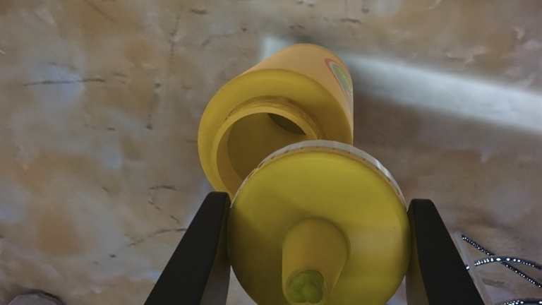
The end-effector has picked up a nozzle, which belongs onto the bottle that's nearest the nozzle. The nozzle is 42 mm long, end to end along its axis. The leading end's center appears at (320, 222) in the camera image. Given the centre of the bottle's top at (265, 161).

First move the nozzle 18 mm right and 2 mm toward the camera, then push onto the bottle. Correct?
No. That move goes the wrong way. Swing the nozzle's rear end 2 degrees right and 5 degrees away from the camera, pivoting on its leading end. Shift the nozzle 18 mm left and 2 mm toward the camera. Then slide it straight on.
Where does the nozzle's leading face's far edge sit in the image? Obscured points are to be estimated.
(294, 297)
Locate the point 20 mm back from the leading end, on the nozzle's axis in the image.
(314, 253)
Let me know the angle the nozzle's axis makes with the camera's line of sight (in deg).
17 degrees
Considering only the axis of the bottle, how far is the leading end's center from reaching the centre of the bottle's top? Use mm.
23 mm
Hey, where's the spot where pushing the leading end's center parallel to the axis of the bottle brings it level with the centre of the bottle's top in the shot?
(325, 190)
